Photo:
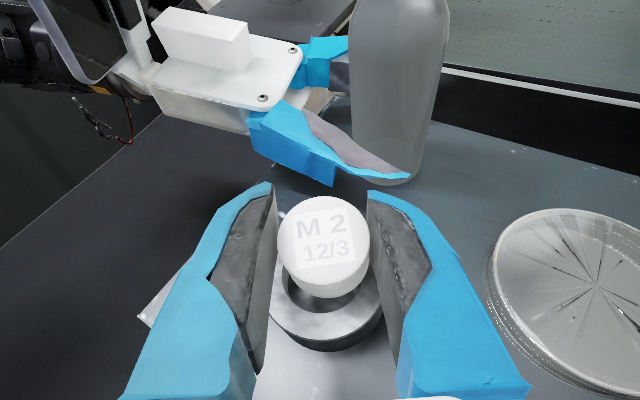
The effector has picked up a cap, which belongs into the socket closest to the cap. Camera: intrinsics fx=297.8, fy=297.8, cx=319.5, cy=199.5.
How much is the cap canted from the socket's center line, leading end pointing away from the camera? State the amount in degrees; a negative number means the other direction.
8.9
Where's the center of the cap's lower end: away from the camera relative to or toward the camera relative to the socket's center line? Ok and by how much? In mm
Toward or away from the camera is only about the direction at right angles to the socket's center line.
away, 2 mm
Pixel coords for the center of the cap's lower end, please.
(327, 255)
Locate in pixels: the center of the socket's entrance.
(321, 270)
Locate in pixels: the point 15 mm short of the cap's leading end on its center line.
(325, 245)
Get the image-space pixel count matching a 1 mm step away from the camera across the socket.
1.8
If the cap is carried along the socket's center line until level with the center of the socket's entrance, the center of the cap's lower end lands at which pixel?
(330, 265)
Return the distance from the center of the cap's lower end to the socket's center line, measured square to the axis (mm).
5 mm
